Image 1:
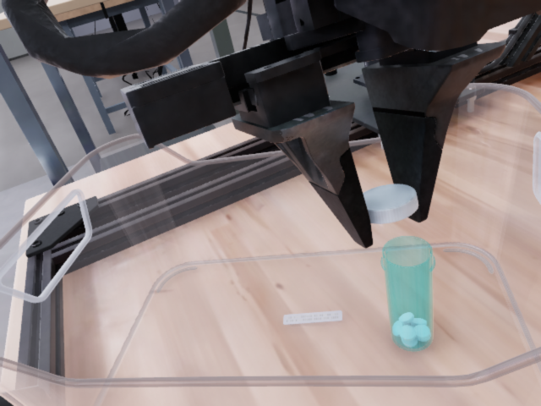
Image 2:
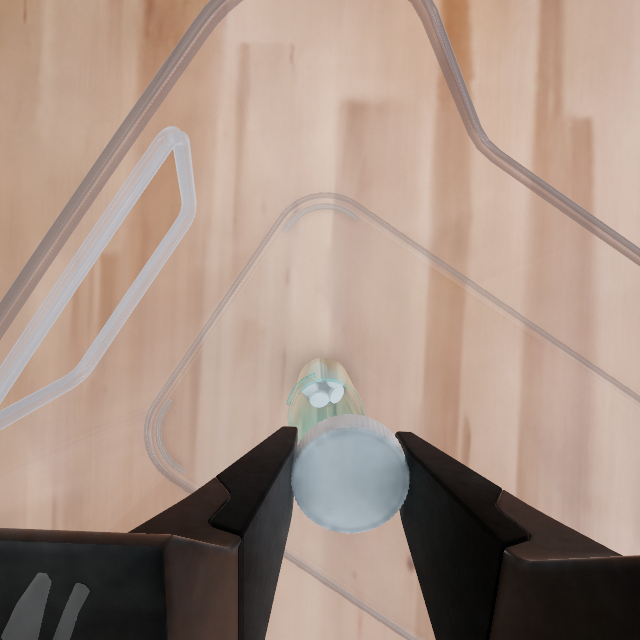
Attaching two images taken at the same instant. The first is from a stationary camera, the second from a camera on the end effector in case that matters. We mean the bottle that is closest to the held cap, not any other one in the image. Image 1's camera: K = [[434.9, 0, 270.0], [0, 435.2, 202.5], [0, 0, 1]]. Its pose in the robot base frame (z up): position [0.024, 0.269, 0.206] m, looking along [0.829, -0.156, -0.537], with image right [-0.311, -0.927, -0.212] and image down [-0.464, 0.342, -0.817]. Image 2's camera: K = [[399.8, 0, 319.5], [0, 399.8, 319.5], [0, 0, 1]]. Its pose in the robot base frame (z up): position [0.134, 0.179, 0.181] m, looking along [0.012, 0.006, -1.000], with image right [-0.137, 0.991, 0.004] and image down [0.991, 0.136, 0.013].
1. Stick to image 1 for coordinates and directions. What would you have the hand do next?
Tilt the held cap's back end 6° right and 9° to the near side, pivoting on its leading end. Shift the held cap 7.1 mm right and 1.4 mm to the near side. Then slide it straight on.
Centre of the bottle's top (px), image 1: (406, 250)
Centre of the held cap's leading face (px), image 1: (387, 209)
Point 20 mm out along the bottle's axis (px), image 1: (405, 216)
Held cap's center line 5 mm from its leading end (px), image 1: (385, 199)
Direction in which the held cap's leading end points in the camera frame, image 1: [0.28, 0.88, 0.38]
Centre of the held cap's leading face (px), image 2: (348, 465)
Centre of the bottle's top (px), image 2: (326, 417)
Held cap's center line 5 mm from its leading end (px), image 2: (350, 478)
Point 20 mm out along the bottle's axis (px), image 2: (327, 438)
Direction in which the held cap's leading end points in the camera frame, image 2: [0.01, -0.20, 0.98]
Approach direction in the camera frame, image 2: [0.00, -0.01, 1.00]
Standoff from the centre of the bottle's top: 23.5 mm
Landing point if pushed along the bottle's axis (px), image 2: (342, 435)
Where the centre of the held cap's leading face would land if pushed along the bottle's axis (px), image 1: (391, 249)
